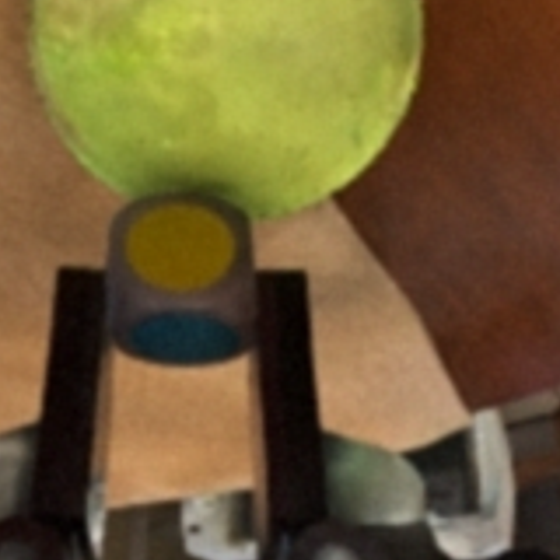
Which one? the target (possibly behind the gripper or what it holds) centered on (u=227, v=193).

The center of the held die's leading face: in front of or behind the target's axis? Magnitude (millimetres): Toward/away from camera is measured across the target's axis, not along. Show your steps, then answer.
Leading end at (181,226), target at (227,193)
Gap along the axis ≈ 3.0 mm
Pushed straight on, it lands at (181,209)
Its miss has a component of 15.4 px away from the viewer
Scale that way ≈ 3.59 px/mm
Offset = 15.4 / 3.59 = 4.3 mm
Final answer: Behind, 4.3 mm

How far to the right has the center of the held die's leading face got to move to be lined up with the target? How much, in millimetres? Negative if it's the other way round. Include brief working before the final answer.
Leading end at (181,226), target at (227,193)
Gap along the axis ≈ 3.0 mm
Pushed straight on, it lands at (181,209)
Its miss has a component of 46.0 px to the left
Scale that way ≈ 6.8 px/mm
Offset = 46.0 / 6.8 = 6.8 mm
Final answer: +6.8

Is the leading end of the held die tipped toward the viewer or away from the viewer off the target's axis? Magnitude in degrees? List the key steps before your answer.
Leading end at (181,226)
10 mm back along its center line: (181,284)
If it were straight, that would be at (180,286)
The difference has a component of 1.8 px toward the viewer
At about 3.22 px/mm, that's 1.8 / 3.22 = 0.6 mm
Its tail end leans asin(0.6 / 10) = 3° that way, so its leading end points away from the viewer
Final answer: Away, 3°
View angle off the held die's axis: 56°
